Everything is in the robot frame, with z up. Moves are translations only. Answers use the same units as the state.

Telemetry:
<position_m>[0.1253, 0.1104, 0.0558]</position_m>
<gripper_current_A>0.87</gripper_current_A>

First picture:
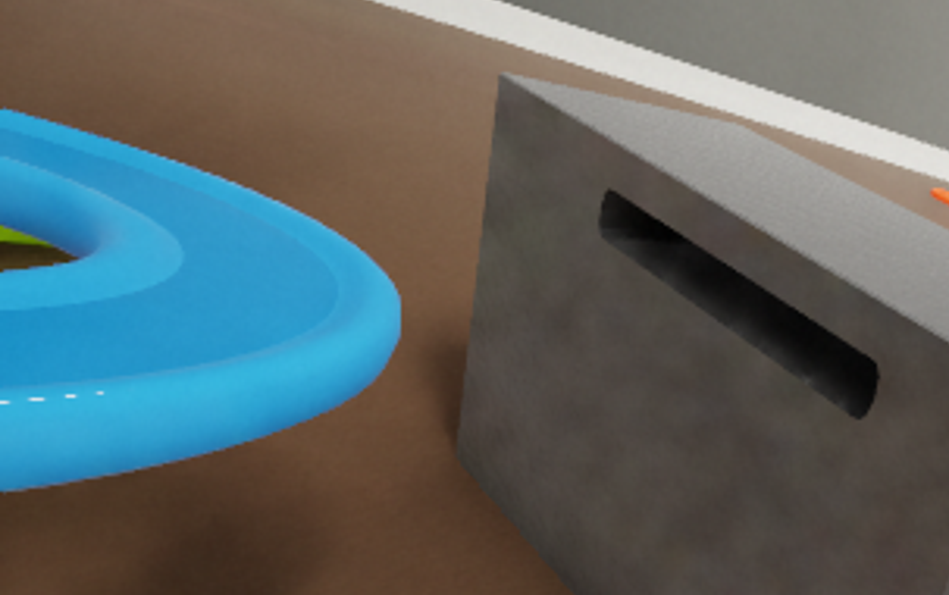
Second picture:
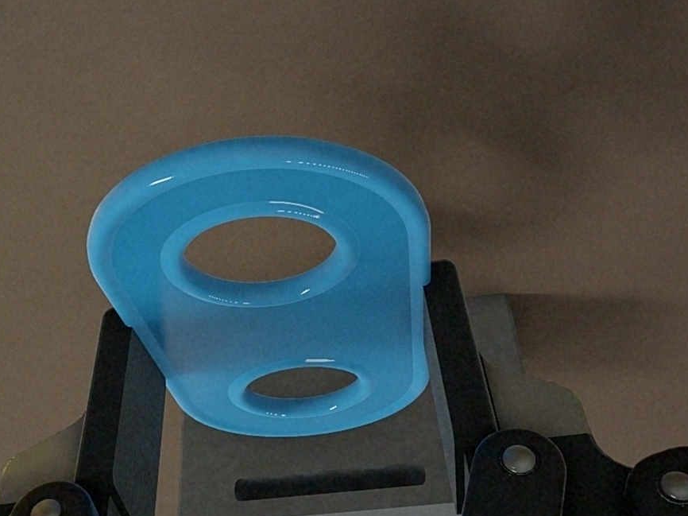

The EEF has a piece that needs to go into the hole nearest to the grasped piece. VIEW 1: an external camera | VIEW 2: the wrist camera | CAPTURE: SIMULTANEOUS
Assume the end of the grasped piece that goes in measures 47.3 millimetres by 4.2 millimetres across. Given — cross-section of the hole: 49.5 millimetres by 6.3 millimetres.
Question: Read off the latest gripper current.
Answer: 0.87 A
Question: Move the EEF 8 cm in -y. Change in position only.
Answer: [0.0000, -0.0800, 0.0000]
